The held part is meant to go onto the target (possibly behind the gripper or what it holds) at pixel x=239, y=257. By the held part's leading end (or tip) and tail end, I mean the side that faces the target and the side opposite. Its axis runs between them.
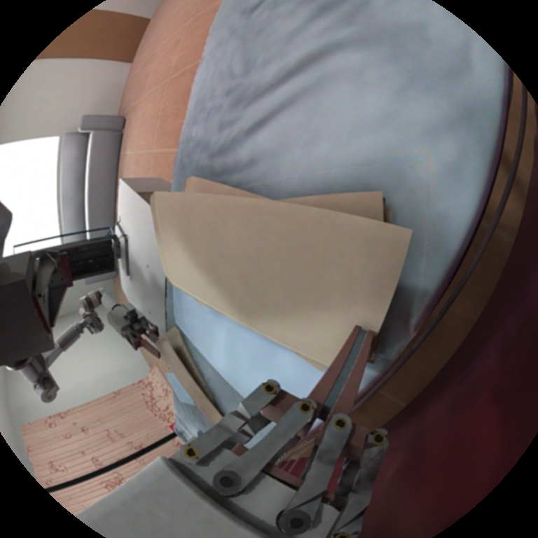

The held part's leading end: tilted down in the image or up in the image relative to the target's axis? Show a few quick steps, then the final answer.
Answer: Leading end at [231, 267]
10 mm back along its center line: [222, 272]
If it were straight, that would be at [221, 270]
The difference has a component of 2.7 px down in the image
At about 1.25 px/mm, that's 2.7 / 1.25 = 2.2 mm
Its tail end leans asin(2.2 / 10) = 13° that way, so its leading end points up in the image
So: Up

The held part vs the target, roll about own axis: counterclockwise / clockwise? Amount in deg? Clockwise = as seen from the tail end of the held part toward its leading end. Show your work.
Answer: Across its leading end, its midline runs from [225, 195] to [236, 320]
Matched to the target, that would run from [233, 196] to [230, 317]
So it's rolled about 7° counterclockwise
So: Counterclockwise, 7 degrees

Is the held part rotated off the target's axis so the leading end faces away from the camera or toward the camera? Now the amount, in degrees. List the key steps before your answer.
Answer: Leading end at [231, 267]
10 mm back along its center line: [222, 272]
If it were straight, that would be at [221, 270]
The difference has a component of 0.2 px toward the camera
At about 0.73 px/mm, that's 0.2 / 0.73 = 0.3 mm
Its tail end leans asin(0.3 / 10) = 2° that way, so its leading end points away from the camera
So: Away, 2 degrees

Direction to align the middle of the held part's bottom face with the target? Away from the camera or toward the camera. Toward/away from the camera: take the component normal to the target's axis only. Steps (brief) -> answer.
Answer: Leading end at [231, 267], target at [239, 257]
Gap along the axis ≈ 26.3 mm
Pushed straight on, it lands at [252, 261]
Its miss has a component of 11.9 px toward the camera
Scale that way ≈ 0.72 px/mm
Offset = 11.9 / 0.72 = 16.5 mm
So: Away

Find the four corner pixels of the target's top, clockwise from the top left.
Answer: [188, 180], [376, 248], [318, 369], [181, 262]

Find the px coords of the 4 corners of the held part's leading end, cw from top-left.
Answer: [151, 191], [405, 227], [352, 374], [169, 282]

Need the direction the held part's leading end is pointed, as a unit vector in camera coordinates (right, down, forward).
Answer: [0.56, -0.41, 0.72]

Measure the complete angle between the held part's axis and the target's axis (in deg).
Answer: 13 degrees
